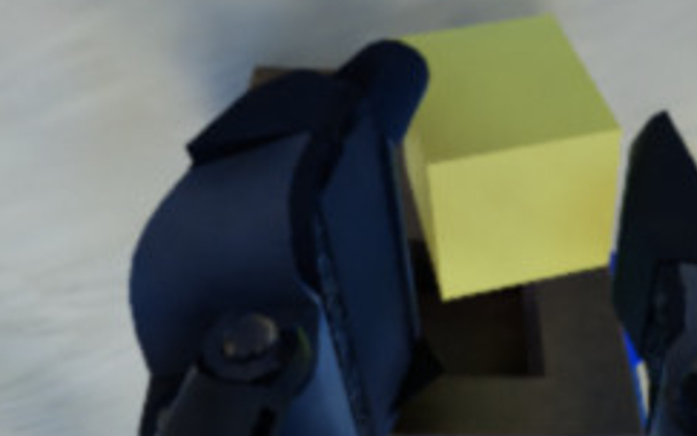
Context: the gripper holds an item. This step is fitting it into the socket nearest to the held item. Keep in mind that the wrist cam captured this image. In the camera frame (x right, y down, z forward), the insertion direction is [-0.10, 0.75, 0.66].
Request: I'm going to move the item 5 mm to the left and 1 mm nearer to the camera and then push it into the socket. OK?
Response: Not yet. Swing the item's tail end 6.7° to the right, pivoting on its leading end. Roll it 11.8° clockwise, as seen from its tail end. Then make that move, and slide it straight in.
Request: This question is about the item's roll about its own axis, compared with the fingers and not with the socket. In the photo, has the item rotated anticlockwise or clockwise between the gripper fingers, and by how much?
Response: It has rotated 16.5° anticlockwise between the fingers.
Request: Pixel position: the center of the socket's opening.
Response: (464, 303)
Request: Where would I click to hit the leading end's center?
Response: (501, 213)
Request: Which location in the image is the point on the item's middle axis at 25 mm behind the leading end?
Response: (498, 97)
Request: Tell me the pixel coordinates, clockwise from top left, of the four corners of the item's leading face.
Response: (406, 169), (549, 142), (609, 264), (442, 300)
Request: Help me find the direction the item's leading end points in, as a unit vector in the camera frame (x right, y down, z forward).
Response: [0.02, 0.74, 0.67]
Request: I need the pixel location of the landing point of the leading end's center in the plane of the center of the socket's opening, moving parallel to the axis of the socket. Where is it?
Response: (488, 303)
